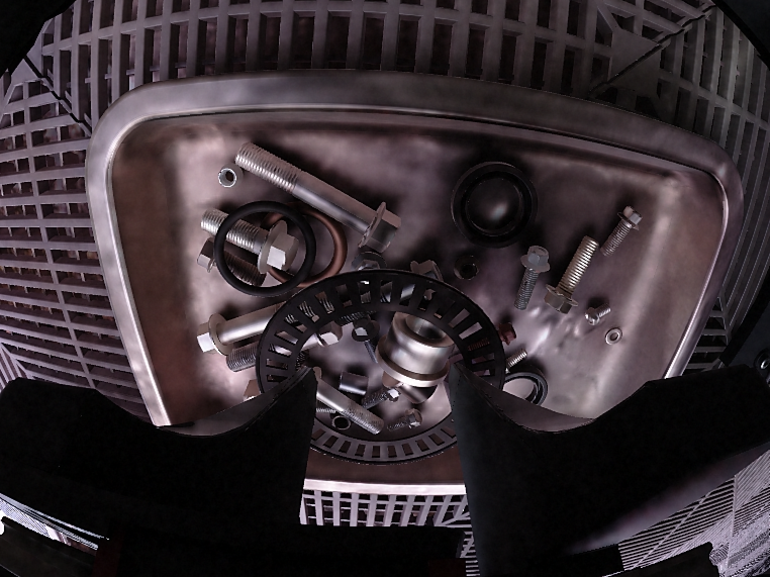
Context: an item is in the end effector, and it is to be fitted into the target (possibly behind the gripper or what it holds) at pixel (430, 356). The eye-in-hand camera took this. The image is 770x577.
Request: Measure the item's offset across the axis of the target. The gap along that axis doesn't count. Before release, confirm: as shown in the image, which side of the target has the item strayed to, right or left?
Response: Left

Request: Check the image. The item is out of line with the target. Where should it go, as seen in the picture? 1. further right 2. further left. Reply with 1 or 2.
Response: 1

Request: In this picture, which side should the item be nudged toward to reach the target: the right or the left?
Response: It should be nudged toward the right.

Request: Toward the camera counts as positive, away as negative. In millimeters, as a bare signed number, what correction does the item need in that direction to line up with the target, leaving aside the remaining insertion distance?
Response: 8.1

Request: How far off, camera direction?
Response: 8.1 mm too far from the camera.

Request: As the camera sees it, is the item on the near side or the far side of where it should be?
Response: the far side
